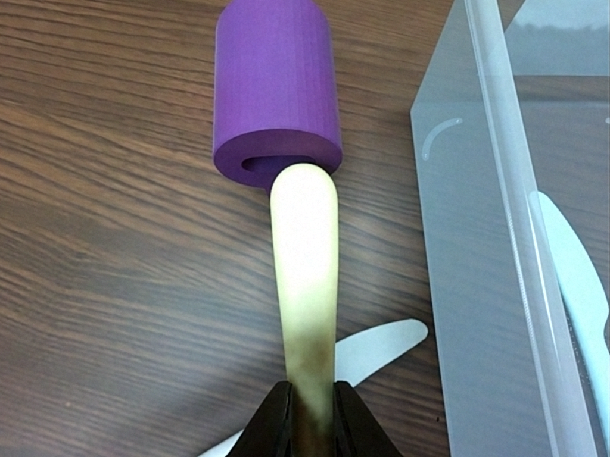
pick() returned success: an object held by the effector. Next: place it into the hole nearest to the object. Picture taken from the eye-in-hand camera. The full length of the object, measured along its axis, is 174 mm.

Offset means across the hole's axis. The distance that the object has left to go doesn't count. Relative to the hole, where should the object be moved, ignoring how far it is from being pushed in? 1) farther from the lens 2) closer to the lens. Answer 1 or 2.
1
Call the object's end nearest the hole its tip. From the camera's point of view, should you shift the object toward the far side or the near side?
The far side
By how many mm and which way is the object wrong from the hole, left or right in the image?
8 mm right
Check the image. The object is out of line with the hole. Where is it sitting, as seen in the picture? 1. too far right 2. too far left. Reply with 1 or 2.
1
